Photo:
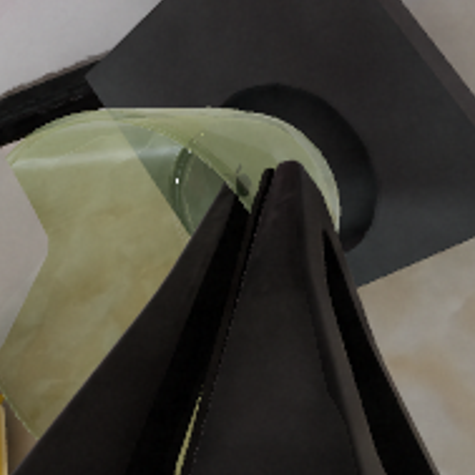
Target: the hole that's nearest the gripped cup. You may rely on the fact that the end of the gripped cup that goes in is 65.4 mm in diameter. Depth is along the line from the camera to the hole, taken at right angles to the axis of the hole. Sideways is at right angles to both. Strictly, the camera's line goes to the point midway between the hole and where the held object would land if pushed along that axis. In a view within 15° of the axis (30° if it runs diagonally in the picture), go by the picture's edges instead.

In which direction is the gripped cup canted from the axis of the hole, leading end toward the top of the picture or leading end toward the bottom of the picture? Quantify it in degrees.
3° down
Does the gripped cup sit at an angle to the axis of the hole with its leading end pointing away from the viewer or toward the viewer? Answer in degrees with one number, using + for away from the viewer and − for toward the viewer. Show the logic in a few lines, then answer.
If it were straight, the gripped cup would be seen about 38° from end-on
It's seen about 25° from end-on
Its back end leans 38 - 25 = 13° toward the viewer, so its leading end points away from the viewer
=> 13
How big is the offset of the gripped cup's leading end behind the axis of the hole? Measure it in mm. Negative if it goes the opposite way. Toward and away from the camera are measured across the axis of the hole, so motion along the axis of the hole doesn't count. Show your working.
Leading end at [253, 200], hole at [282, 175]
Gap along the axis ≈ 8.1 mm
Pushed straight in, it lands at [263, 190]
Its miss has a component of 25.1 px away from the viewer
Scale that way ≈ 2.26 px/mm
Offset = 25.1 / 2.26 = 11.1 mm
=> 11.1
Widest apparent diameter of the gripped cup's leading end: 181 px
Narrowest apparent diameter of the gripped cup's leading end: 159 px
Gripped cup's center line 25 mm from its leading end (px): [225, 219]
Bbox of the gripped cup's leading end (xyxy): [175, 112, 340, 288]
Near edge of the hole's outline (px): [345, 117]
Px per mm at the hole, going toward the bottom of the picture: 2.9
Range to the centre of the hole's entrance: 22.4 cm
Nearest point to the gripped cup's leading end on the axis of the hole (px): [273, 184]
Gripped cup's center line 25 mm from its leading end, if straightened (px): [216, 233]
